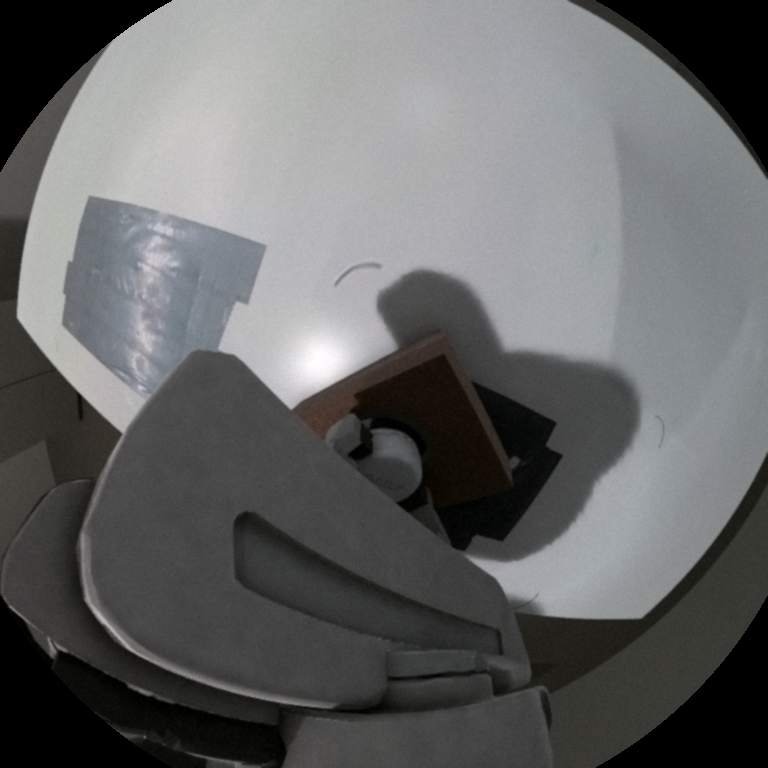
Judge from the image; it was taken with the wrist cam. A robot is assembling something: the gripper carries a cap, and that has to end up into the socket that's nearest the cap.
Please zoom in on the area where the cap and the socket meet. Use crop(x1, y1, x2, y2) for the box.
crop(320, 400, 460, 540)
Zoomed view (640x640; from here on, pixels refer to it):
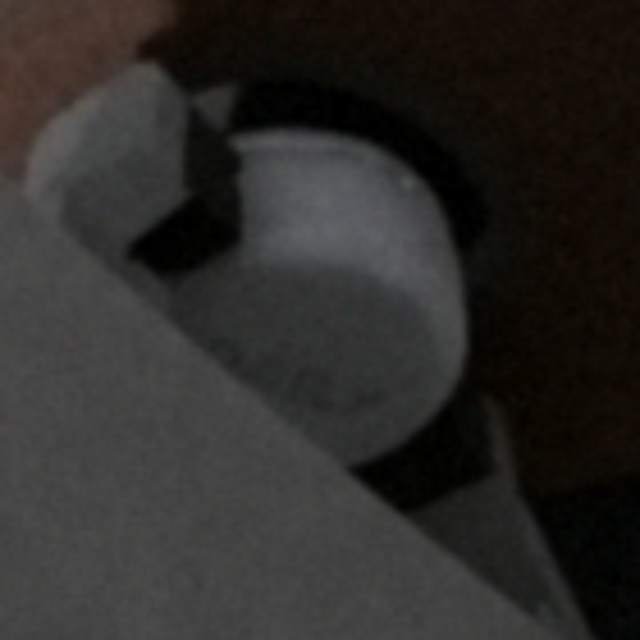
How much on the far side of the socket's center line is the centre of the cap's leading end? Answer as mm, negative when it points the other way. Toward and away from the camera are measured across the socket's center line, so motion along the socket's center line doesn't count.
-2
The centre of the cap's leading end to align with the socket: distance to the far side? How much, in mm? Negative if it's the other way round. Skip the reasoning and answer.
2
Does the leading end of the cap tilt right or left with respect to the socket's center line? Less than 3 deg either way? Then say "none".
left
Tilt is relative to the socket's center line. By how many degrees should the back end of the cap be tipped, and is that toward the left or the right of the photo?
16°, toward the left.
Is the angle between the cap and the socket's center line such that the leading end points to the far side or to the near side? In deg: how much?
far side, 8 deg
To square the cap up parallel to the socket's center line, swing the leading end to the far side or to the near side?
near side
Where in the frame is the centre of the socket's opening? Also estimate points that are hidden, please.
(304, 226)
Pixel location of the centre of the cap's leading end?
(282, 263)
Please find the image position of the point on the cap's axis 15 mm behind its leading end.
(292, 350)
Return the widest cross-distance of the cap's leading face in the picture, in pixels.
336 px
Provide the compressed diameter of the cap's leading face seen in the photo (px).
252 px
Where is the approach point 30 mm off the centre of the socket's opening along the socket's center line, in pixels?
(245, 406)
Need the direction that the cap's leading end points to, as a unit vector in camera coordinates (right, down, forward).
[-0.08, -0.45, 0.89]
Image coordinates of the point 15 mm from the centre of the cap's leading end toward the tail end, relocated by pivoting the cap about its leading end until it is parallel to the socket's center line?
(251, 354)
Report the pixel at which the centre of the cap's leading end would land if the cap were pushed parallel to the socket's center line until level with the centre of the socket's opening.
(299, 213)
